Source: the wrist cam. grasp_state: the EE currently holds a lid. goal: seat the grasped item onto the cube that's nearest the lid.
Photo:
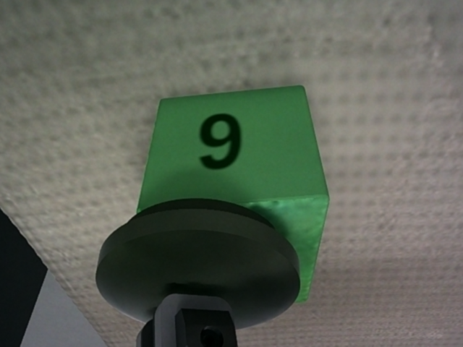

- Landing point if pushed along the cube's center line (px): (201, 246)
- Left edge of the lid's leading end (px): (120, 248)
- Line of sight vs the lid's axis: 56°
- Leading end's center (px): (201, 250)
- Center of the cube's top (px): (228, 264)
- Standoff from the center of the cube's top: 1.9 mm
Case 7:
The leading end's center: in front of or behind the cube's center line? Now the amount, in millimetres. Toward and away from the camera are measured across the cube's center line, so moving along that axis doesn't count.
In front, 11.1 mm
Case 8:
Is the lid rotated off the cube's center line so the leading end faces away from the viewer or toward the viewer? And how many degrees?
Toward, 1°
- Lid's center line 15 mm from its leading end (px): (198, 290)
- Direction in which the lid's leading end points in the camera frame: [0.01, -0.72, 0.70]
